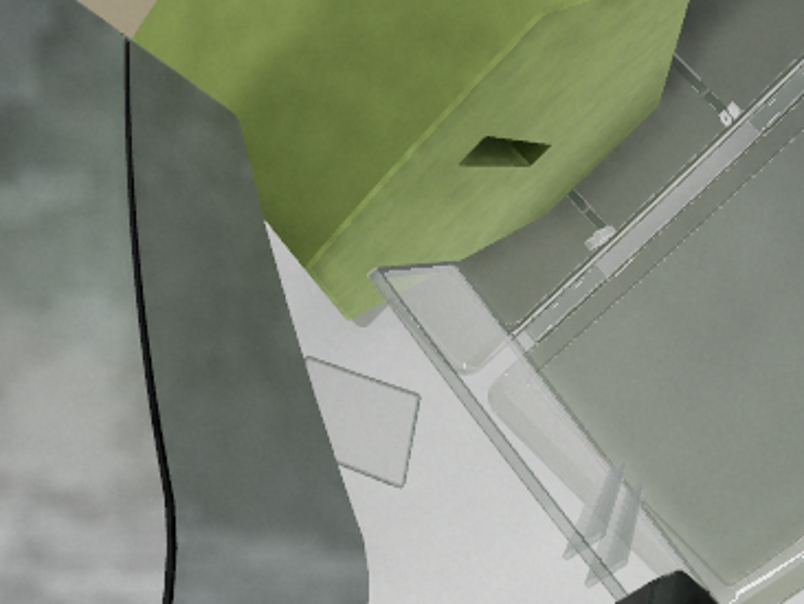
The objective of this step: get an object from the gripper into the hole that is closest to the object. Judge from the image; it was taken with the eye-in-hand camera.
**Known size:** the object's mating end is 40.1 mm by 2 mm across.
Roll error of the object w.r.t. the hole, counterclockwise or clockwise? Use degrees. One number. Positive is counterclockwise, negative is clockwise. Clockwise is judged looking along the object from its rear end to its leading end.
-6
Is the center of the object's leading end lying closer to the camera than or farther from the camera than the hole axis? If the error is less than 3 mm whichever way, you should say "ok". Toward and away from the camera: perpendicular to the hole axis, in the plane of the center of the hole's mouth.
closer
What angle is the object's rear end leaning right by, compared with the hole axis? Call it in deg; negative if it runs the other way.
-4
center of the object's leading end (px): [418, 266]
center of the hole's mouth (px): [511, 153]
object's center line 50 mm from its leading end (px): [593, 496]
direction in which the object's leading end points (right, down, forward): [-0.60, -0.79, 0.11]
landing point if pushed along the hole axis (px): [391, 236]
